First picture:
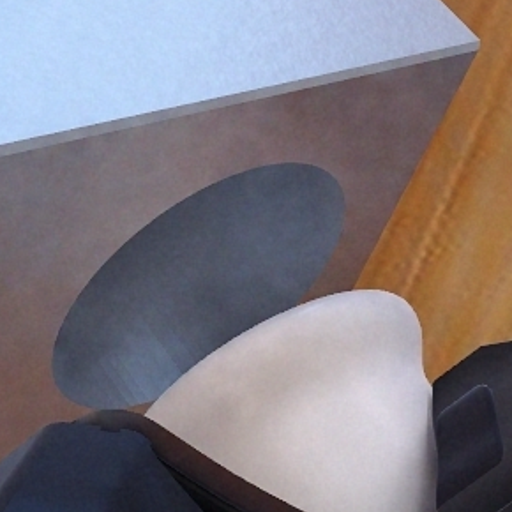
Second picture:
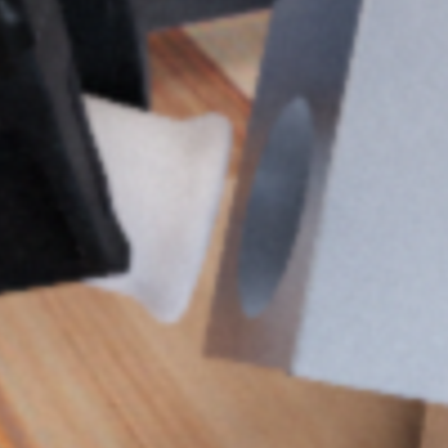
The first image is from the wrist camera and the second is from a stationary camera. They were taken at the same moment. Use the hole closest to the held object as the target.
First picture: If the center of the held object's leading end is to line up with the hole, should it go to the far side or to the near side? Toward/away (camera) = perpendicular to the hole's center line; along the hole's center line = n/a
near side
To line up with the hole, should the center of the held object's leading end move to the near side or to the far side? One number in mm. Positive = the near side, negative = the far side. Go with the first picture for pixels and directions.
7
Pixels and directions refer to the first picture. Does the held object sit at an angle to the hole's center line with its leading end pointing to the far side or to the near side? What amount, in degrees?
near side, 2 degrees
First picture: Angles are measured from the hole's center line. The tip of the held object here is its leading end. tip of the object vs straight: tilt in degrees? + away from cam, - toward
-2°
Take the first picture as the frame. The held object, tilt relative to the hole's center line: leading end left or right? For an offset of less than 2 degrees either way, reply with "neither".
right
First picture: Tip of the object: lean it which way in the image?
Left
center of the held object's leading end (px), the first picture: (266, 387)
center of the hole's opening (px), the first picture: (204, 293)
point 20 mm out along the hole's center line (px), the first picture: (333, 462)
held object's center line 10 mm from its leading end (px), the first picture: (321, 477)
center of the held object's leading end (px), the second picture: (202, 221)
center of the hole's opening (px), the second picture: (273, 206)
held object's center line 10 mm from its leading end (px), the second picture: (134, 203)
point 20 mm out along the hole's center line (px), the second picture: (133, 175)
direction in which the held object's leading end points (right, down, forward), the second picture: [0.92, 0.25, 0.31]
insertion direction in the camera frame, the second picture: [0.90, 0.20, 0.39]
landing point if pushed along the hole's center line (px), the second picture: (257, 233)
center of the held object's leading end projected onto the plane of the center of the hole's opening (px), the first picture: (218, 324)
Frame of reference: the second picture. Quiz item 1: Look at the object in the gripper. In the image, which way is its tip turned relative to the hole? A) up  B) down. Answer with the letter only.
B
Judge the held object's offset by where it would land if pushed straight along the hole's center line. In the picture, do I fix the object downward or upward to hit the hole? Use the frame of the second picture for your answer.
Fix it upward in the picture.
